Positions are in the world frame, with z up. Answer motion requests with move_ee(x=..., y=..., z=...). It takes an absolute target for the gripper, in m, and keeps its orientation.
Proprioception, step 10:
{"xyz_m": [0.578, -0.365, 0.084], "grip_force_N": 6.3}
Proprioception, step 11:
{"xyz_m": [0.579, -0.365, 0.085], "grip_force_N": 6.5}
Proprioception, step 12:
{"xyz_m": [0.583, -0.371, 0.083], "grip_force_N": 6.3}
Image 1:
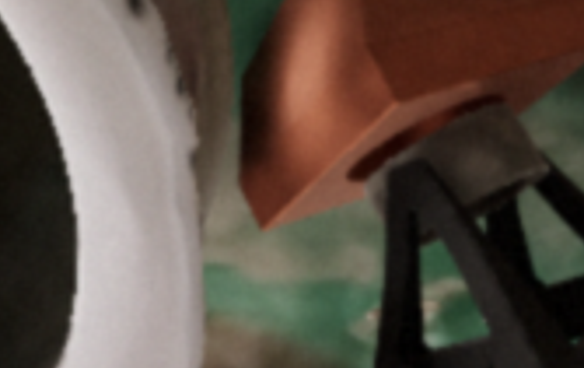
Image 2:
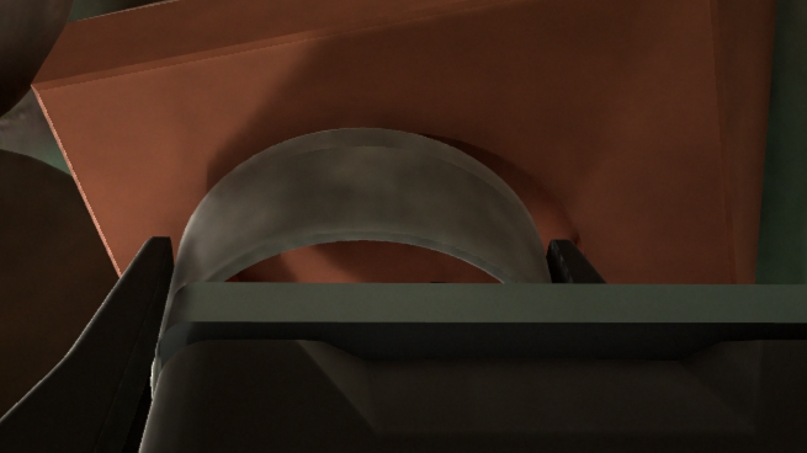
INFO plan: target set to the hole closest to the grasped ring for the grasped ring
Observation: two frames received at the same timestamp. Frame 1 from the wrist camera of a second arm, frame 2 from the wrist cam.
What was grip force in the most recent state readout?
6.3 N

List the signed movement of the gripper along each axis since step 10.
[0.005, -0.006, -0.001]
